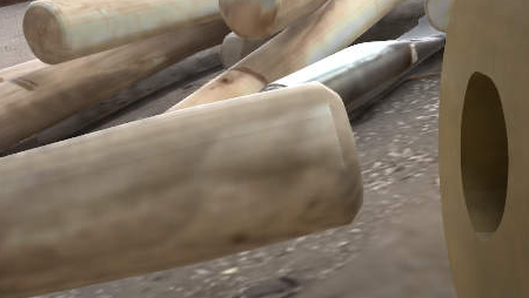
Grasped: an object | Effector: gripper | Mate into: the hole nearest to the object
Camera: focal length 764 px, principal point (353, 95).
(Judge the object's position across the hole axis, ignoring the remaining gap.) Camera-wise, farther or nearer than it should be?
Farther
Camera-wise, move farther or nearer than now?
Nearer
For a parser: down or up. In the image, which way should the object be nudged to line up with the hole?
down
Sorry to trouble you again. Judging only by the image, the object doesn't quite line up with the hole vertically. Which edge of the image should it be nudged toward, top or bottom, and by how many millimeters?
Bottom, 2.4 mm
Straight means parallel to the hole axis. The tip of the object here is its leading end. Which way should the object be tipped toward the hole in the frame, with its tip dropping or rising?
dropping
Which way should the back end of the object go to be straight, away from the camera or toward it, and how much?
Away from the camera, 3 degrees.
